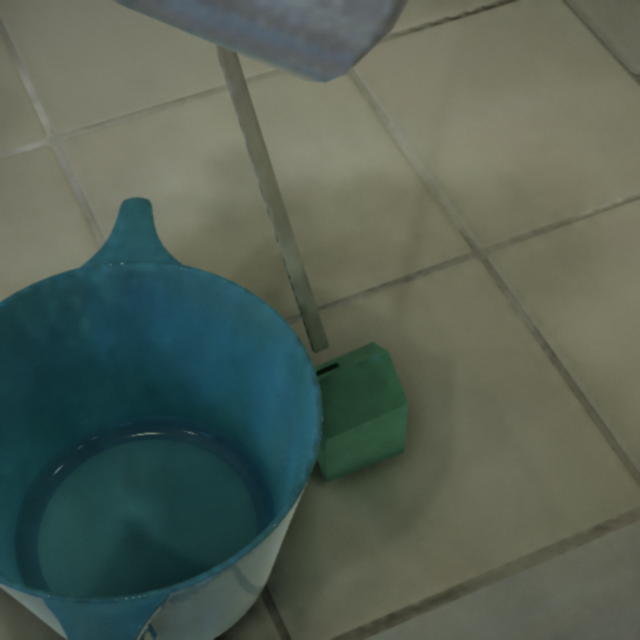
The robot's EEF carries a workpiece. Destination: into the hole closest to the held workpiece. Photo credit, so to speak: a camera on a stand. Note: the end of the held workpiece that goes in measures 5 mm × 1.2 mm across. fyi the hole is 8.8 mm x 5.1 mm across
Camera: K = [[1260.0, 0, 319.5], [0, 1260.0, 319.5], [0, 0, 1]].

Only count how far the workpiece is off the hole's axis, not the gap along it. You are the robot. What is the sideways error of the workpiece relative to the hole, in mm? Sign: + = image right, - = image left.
+1.2 mm
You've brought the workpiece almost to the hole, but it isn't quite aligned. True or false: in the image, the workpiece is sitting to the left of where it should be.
False
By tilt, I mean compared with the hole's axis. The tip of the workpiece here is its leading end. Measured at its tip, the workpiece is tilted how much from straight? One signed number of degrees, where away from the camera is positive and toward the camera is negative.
+7°
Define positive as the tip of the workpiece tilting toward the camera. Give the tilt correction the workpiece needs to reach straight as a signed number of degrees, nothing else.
7
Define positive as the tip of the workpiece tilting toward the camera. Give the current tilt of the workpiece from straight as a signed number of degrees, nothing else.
-7
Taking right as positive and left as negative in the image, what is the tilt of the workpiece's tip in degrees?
-4°
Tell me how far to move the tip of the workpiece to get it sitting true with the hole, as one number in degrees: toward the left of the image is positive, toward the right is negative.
-4°
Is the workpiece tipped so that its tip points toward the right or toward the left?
Its tip points toward the left.
